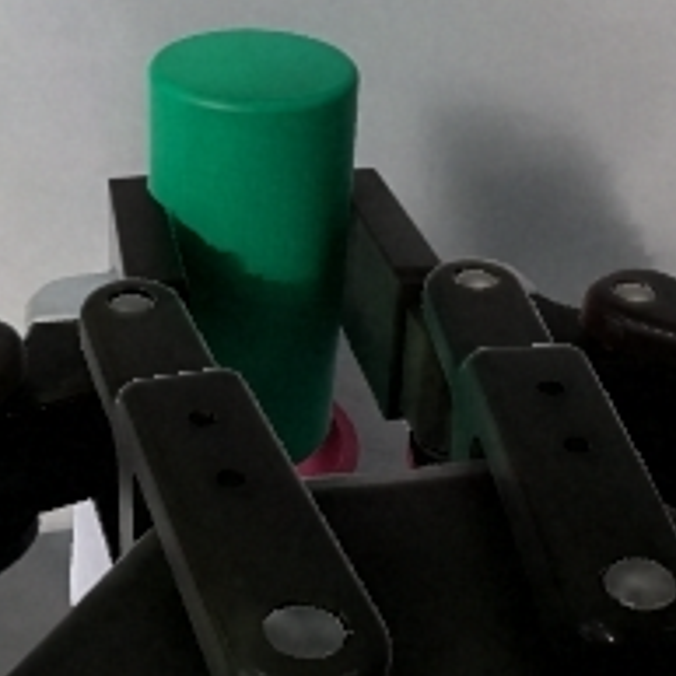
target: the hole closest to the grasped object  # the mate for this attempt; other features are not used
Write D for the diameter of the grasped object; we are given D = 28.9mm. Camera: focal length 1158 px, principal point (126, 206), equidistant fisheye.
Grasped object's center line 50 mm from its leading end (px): (252, 138)
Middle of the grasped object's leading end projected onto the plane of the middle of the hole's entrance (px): (238, 434)
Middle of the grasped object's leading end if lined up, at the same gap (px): (254, 423)
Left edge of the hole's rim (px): (160, 418)
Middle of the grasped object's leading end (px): (240, 421)
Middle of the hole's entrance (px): (251, 435)
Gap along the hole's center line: 2.8 mm
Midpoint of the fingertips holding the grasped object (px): (241, 238)

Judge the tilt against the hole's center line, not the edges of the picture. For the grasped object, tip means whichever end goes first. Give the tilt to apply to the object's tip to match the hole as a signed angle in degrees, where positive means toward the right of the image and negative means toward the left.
-6°

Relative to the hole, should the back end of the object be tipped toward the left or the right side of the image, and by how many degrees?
Toward the right side, 6 degrees

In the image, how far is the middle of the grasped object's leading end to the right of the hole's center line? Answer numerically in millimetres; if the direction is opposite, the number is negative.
-2.2
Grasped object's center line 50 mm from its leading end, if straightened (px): (288, 151)

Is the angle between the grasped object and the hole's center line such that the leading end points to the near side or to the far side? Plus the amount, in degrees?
Near side, 3°

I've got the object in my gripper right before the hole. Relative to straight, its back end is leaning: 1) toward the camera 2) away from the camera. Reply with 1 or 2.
2
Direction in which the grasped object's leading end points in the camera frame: [0.02, 0.88, 0.48]
